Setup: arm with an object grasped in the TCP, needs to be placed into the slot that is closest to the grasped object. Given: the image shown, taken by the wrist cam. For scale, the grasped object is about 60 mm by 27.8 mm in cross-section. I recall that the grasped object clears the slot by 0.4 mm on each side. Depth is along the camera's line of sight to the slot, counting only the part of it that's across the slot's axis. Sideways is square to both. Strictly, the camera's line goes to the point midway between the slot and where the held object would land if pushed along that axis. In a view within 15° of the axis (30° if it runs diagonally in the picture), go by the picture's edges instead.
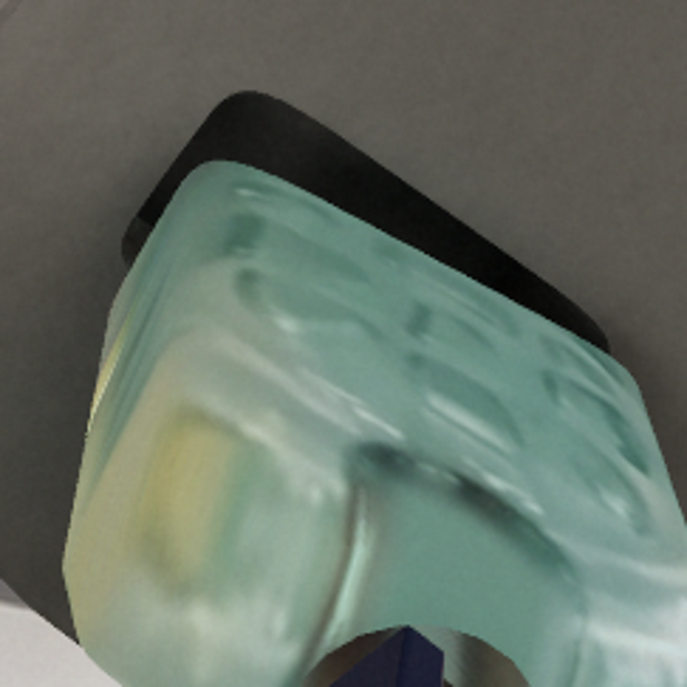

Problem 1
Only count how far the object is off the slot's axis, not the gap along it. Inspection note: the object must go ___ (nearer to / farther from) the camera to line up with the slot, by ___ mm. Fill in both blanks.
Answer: Nearer to, 0.8 mm

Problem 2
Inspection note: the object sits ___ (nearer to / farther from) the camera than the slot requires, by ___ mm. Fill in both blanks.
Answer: Farther from, 0.8 mm

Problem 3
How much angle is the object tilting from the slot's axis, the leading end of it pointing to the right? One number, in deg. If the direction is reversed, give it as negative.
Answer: 10

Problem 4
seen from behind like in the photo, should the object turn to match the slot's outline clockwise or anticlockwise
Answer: clockwise
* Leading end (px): (377, 353)
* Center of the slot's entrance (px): (373, 303)
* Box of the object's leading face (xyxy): [94, 134, 655, 552]
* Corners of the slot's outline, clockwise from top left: (243, 66), (630, 341), (491, 517), (99, 263)
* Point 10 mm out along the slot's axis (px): (391, 331)
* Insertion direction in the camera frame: [-0.21, -0.33, 0.92]
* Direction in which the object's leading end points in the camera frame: [-0.04, -0.40, 0.92]
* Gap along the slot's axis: 11.5 mm
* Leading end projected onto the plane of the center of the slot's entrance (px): (357, 320)
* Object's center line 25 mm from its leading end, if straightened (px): (426, 434)
